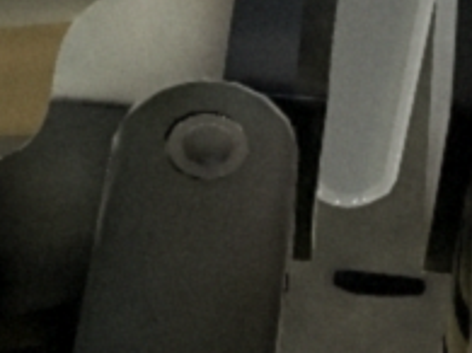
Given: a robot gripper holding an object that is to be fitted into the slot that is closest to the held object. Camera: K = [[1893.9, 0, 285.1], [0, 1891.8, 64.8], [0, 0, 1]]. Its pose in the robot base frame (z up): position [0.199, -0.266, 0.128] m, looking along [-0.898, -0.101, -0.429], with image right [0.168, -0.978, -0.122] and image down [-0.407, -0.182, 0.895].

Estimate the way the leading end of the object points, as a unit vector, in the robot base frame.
[-0.97, -0.12, 0.19]

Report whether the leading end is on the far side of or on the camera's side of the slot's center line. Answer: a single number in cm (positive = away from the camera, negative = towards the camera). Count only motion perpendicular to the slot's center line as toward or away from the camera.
-0.27

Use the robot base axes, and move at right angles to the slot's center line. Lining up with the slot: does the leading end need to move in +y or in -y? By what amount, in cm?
-y, 0.62 cm

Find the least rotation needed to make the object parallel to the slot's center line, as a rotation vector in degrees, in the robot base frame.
[2, -11, 1]

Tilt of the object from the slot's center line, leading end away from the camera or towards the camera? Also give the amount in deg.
towards, 11°

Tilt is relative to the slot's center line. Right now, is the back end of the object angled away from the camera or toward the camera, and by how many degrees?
Away from the camera, 11 degrees

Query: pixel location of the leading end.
(342, 200)

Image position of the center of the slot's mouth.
(378, 284)

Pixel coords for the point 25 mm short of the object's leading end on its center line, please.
(365, 61)

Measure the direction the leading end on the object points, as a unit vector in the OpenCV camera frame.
[-0.07, 0.59, 0.80]

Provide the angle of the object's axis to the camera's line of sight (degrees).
33°

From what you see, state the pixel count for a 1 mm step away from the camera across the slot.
7.8

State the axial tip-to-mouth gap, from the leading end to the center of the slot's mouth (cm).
3.16 cm

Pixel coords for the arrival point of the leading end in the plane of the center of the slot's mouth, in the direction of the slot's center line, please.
(325, 295)
